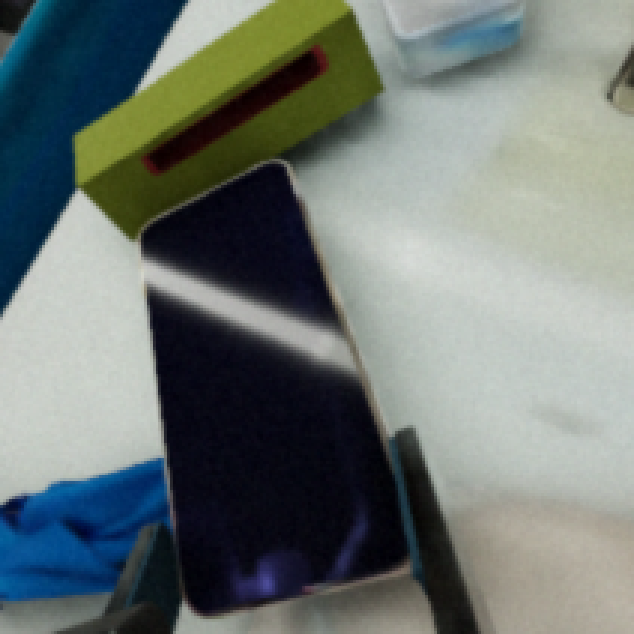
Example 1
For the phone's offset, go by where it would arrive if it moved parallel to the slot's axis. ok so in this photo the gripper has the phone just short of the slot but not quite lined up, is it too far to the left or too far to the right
too far to the left

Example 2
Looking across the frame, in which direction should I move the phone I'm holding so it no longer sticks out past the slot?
To the right.

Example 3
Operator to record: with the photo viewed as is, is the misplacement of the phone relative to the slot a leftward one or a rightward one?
Leftward

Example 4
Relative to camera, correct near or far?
Near

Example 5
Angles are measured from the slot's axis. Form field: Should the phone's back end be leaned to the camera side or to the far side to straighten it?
The back end should be leaned 10° to the camera side.

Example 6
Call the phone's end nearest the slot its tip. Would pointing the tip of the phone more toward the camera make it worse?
Yes

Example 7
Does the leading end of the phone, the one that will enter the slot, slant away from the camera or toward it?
toward

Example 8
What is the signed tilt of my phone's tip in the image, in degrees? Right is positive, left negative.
4°
